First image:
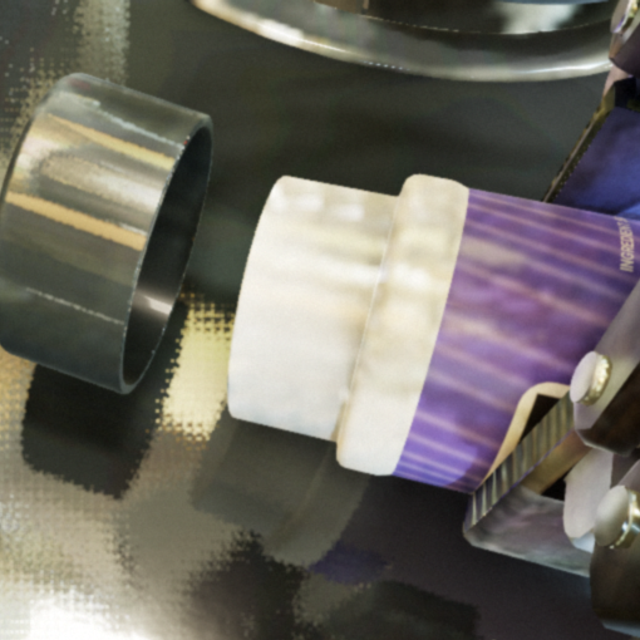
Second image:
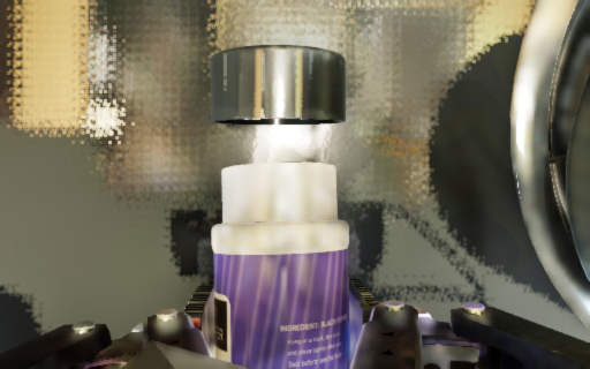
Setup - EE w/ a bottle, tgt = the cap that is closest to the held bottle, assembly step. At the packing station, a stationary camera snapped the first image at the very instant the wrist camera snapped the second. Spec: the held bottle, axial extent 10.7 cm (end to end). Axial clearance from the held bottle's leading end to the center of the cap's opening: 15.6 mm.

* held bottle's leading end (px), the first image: (259, 301)
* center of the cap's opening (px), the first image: (168, 262)
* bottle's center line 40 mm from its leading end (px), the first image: (509, 356)
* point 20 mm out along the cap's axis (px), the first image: (286, 304)
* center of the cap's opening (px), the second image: (278, 122)
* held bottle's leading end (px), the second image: (279, 168)
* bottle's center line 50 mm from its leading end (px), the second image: (282, 319)
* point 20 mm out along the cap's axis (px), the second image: (278, 182)
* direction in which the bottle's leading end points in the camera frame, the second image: [-0.03, -1.00, 0.08]
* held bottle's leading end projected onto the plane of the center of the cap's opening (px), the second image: (278, 122)
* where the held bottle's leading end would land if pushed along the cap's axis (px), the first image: (167, 269)

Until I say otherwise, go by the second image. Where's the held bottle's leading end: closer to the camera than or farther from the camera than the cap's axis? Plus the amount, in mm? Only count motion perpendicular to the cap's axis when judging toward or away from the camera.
farther, 1.8 mm

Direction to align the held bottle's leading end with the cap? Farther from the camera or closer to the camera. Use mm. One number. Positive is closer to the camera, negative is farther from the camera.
+1.8

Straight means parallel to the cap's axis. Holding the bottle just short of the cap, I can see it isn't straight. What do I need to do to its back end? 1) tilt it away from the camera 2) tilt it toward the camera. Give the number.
1

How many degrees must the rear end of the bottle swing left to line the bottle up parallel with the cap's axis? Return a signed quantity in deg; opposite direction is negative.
+1

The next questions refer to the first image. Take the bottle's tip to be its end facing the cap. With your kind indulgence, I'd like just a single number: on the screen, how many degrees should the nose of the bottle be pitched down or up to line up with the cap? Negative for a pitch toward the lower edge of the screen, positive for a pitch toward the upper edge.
+7°
